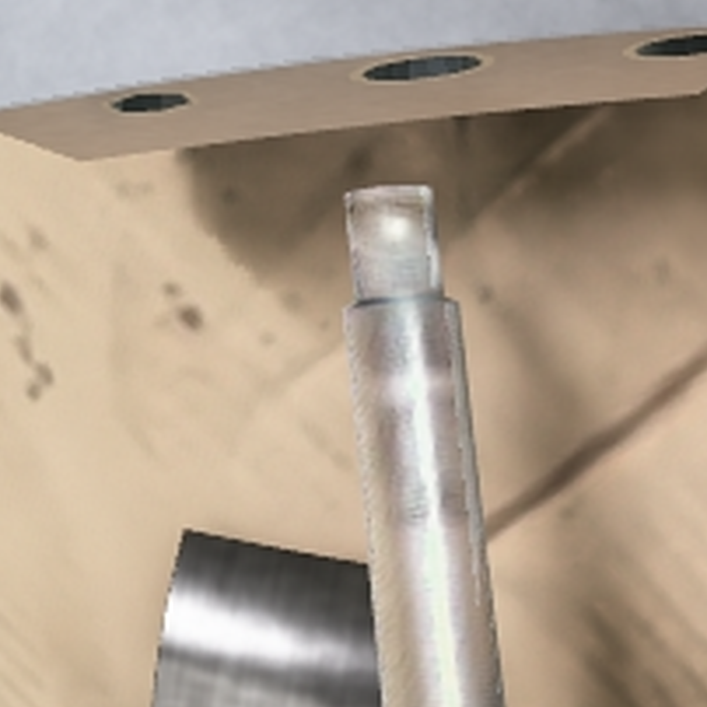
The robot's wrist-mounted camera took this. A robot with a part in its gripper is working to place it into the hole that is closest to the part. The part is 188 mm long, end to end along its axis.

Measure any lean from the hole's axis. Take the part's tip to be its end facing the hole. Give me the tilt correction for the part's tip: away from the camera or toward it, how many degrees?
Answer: Toward the camera, 4°
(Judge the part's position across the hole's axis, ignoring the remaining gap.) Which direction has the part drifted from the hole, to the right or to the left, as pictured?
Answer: It has drifted to the left.
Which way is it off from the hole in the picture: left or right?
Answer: Left
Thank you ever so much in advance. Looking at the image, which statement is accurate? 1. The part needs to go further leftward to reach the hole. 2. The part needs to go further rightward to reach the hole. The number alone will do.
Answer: 2
